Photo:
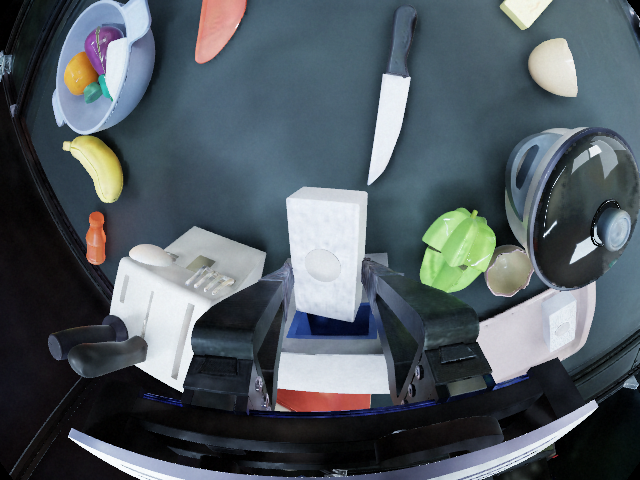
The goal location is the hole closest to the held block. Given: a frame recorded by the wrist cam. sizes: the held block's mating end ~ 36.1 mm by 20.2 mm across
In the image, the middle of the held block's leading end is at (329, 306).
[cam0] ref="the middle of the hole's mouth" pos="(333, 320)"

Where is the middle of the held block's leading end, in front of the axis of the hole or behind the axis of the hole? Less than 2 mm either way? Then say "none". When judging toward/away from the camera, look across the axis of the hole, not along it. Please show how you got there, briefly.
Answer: Leading end at (329, 306), hole at (333, 320)
Gap along the axis ≈ 2.5 mm
Pushed straight in, it lands at (329, 309)
Its miss has a component of 11.2 px away from the viewer
Scale that way ≈ 1.06 px/mm
Offset = 11.2 / 1.06 = 10.6 mm
Answer: behind
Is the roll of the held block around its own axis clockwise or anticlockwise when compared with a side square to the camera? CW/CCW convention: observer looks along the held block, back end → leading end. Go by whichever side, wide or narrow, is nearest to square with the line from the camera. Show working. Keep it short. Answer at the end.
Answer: Across its leading end, its midline runs from (302, 300) to (357, 311)
Square to the camera, that would run from (300, 306) to (358, 305)
So it's rolled about 18° clockwise
Answer: clockwise
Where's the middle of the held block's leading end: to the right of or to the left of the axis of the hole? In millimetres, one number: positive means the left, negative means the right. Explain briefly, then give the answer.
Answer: Leading end at (329, 306), hole at (333, 320)
Gap along the axis ≈ 2.5 mm
Pushed straight in, it lands at (329, 309)
Its miss has a component of 2.1 px to the left
Scale that way ≈ 1.64 px/mm
Offset = 2.1 / 1.64 = 1.3 mm
Answer: 1.3
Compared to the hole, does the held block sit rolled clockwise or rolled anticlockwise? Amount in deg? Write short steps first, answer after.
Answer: Across its leading end, its midline runs from (302, 300) to (357, 311)
Matched to the hole, that would run from (300, 303) to (358, 308)
So it's rolled about 9° clockwise
Answer: clockwise, 9°
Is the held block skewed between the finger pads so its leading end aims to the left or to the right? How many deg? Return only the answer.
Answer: right, 1°
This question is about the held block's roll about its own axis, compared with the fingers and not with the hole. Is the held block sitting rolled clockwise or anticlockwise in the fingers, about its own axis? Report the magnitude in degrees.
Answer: clockwise, 20°
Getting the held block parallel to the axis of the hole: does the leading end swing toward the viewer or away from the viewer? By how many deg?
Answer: toward, 3°
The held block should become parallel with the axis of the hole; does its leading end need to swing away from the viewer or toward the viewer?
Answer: toward
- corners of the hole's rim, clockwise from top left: (304, 306), (369, 305), (368, 335), (294, 334)
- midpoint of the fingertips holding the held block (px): (327, 266)
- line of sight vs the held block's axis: 49°
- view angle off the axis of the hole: 48°
